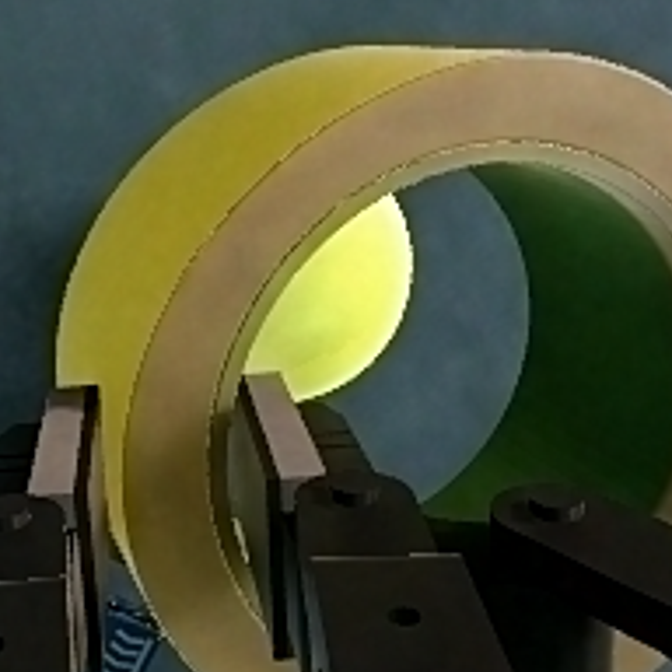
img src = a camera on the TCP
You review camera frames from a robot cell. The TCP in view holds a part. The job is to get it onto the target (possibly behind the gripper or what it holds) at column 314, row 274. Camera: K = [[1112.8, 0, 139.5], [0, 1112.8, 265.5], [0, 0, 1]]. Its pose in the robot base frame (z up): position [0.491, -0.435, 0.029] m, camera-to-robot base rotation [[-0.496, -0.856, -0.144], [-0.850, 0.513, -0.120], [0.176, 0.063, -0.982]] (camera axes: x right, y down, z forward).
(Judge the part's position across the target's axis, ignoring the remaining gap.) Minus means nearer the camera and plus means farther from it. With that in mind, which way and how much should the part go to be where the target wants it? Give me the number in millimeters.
+2.8 mm
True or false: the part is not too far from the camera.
True
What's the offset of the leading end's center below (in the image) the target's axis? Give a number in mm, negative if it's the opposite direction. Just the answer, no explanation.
10.2
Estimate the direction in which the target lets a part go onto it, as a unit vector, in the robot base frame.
[0.00, 0.00, -1.00]
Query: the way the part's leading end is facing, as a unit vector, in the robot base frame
[0.16, -0.02, -0.99]
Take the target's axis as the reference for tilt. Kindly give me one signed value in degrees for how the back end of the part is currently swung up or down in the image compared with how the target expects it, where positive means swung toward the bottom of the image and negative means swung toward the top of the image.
+7°
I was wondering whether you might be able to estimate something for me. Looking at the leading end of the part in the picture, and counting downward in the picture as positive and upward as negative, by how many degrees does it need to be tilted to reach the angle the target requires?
+7°
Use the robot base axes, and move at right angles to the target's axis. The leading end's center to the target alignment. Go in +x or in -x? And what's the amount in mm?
+x, 5.0 mm
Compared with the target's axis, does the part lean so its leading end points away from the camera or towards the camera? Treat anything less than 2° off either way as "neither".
Towards
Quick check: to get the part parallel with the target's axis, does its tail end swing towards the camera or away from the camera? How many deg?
Towards, 6°
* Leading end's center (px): [341, 337]
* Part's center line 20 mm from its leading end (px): [392, 369]
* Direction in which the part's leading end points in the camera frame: [-0.24, -0.20, 0.95]
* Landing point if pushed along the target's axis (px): [288, 318]
